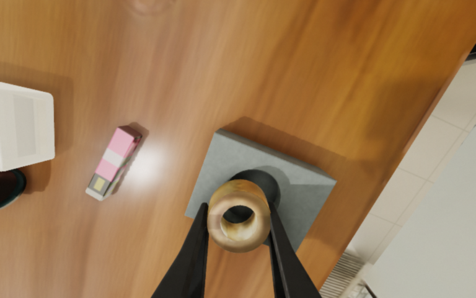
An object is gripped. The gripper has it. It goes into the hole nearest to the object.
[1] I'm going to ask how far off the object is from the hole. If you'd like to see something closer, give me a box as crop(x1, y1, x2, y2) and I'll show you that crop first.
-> crop(160, 130, 310, 280)
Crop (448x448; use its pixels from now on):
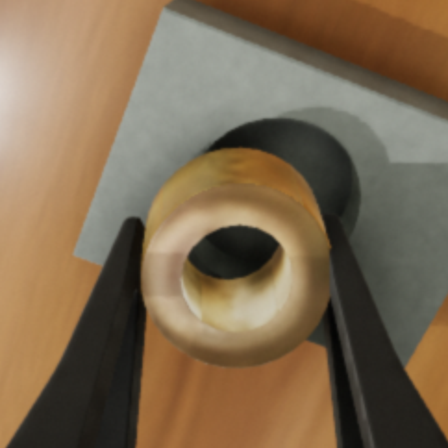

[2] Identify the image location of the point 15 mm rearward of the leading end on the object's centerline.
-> [229, 272]

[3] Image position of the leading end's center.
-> [230, 233]

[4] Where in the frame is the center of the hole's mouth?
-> [270, 206]

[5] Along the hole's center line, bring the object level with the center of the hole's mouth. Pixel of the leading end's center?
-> [231, 217]

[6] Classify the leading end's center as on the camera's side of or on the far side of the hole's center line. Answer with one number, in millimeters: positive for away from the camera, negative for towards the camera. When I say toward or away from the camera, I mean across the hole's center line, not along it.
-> 3.5

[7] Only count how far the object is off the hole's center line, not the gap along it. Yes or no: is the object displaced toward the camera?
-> No

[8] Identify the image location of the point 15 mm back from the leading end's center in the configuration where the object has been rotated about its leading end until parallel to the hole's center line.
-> [228, 272]
